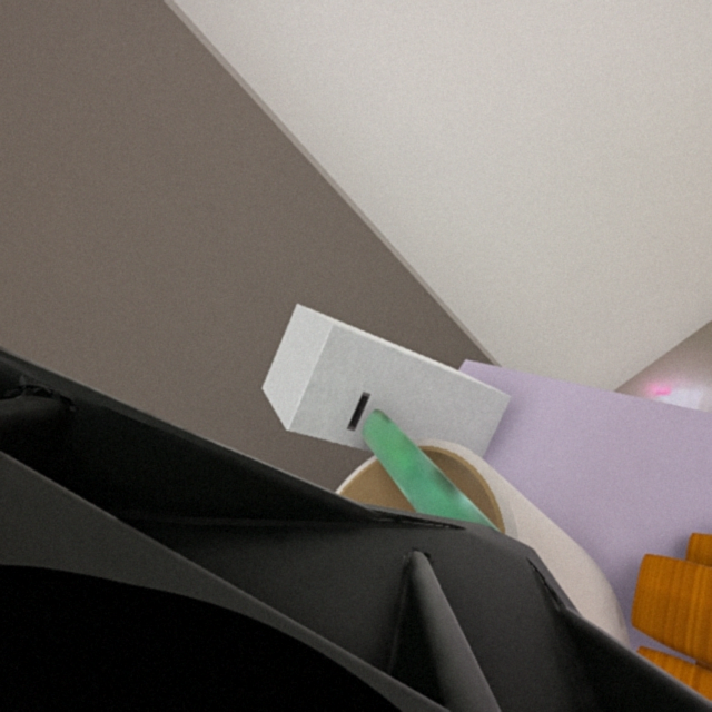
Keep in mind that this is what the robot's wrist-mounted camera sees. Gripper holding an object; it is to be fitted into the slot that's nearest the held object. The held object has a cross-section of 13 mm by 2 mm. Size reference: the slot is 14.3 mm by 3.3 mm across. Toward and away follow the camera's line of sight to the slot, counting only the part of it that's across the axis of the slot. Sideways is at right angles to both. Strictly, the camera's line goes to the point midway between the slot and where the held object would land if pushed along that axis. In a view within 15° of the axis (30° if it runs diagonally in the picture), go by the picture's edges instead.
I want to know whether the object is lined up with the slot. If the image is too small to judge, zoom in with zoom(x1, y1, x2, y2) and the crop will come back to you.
zoom(330, 360, 450, 480)
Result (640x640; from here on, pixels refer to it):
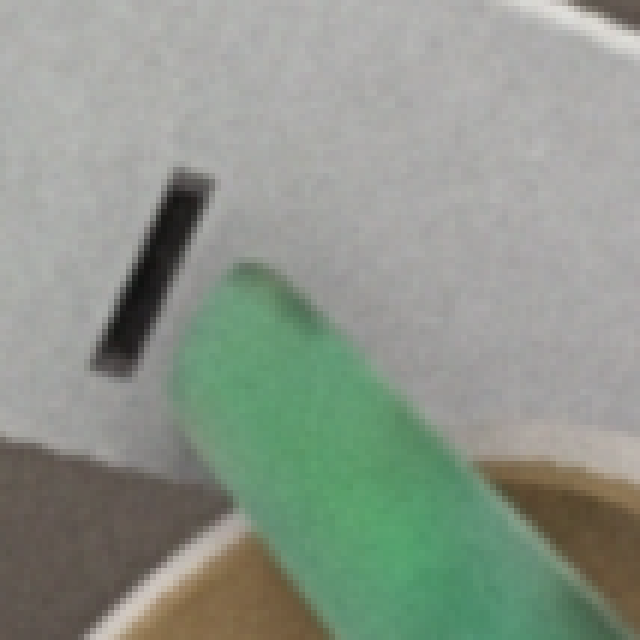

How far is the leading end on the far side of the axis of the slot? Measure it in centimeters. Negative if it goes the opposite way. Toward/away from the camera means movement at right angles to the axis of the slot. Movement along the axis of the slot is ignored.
+0.03

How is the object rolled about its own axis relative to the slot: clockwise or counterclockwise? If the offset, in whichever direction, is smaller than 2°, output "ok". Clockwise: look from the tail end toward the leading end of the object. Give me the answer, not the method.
clockwise

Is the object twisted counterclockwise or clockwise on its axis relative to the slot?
clockwise

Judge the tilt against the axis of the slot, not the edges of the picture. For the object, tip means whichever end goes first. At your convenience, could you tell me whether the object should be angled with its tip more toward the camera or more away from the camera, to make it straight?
Toward

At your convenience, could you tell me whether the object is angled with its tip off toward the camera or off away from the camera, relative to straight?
Away

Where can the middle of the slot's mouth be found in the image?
(152, 274)

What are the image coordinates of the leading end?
(207, 319)

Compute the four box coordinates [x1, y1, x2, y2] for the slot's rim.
[98, 185, 206, 362]

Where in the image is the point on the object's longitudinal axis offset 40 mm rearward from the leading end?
(427, 581)

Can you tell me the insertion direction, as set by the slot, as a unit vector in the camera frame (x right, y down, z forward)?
[-0.39, -0.26, 0.88]

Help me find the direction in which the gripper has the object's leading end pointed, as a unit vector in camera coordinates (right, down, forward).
[-0.29, -0.24, 0.93]

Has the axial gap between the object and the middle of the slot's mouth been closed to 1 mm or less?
no

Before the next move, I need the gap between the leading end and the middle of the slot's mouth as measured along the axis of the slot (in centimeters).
0.92 cm

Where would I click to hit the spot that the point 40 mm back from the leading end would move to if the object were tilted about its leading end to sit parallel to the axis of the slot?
(489, 585)

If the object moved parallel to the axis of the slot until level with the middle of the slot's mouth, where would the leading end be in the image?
(158, 273)
